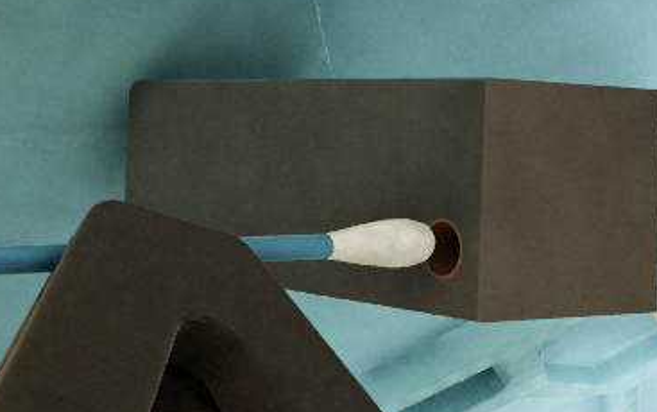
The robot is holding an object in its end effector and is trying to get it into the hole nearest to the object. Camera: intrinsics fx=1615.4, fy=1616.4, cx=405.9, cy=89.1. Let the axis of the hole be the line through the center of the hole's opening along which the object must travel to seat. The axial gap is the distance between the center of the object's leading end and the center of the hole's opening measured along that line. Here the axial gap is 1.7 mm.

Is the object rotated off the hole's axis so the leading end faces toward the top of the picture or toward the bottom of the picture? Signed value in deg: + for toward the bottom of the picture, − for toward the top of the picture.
-1.0
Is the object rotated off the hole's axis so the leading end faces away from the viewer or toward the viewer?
away
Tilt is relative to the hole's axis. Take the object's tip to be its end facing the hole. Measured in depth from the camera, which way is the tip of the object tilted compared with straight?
Away from the camera
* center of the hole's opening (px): (441, 248)
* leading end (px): (428, 241)
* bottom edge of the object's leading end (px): (429, 261)
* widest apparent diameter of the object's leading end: 39 px
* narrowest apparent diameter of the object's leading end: 29 px
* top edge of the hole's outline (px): (441, 221)
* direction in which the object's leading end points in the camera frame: [0.68, 0.04, 0.73]
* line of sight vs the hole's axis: 49.1°
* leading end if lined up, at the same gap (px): (428, 249)
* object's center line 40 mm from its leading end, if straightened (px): (71, 247)
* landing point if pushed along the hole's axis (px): (442, 241)
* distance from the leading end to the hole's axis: 0.7 mm
